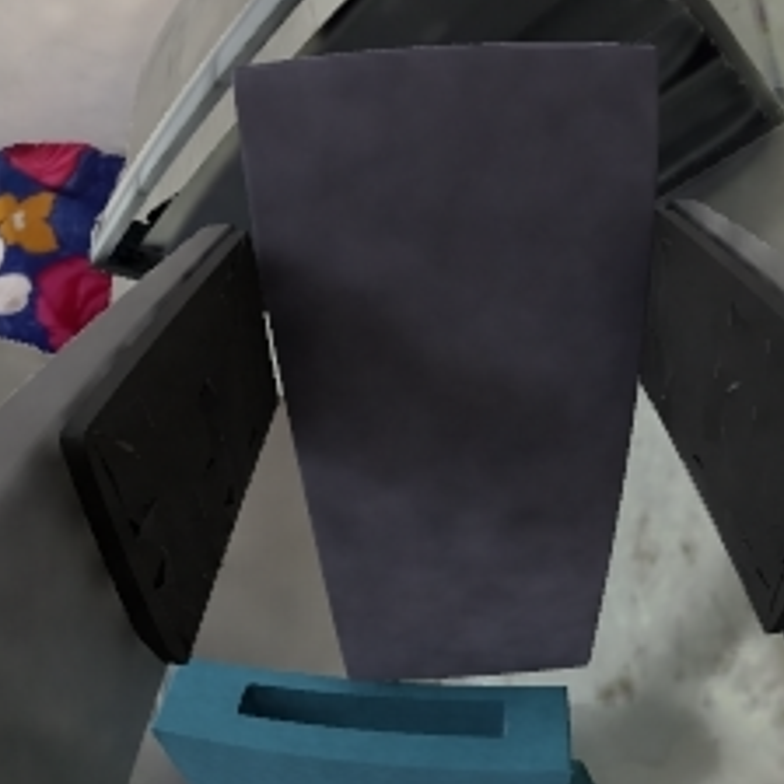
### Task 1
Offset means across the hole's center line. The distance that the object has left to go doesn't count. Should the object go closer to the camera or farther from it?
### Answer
Closer
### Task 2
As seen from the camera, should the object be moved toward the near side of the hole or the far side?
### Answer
near
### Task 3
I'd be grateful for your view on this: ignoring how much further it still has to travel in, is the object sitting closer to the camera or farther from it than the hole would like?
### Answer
farther
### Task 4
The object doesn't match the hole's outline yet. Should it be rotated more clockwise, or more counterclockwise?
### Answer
It should be rotated more clockwise.
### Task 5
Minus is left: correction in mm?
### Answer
-19.4 mm
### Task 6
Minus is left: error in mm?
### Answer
19.4 mm
